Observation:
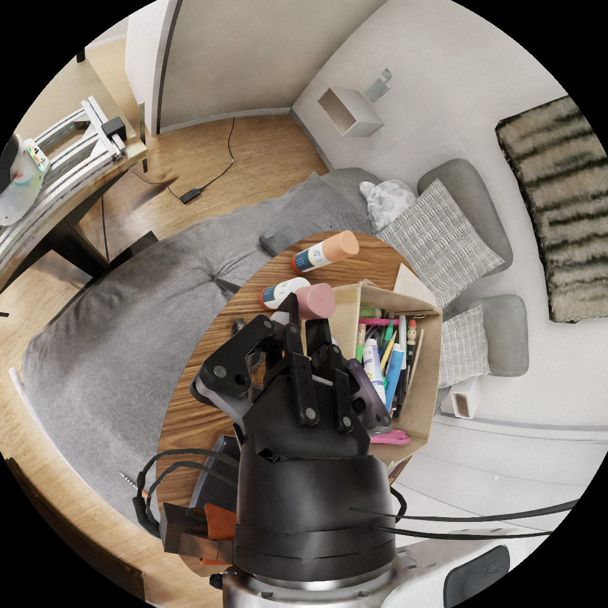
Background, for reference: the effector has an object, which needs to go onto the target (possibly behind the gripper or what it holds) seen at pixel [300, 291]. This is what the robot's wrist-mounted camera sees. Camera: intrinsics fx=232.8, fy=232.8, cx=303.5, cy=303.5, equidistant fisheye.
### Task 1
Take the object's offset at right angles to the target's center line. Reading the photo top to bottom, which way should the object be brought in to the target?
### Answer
Toward the top
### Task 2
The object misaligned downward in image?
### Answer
Yes
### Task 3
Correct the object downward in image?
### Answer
No
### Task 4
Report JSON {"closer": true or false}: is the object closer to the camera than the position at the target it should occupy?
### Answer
{"closer": true}
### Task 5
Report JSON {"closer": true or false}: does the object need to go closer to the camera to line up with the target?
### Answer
{"closer": false}
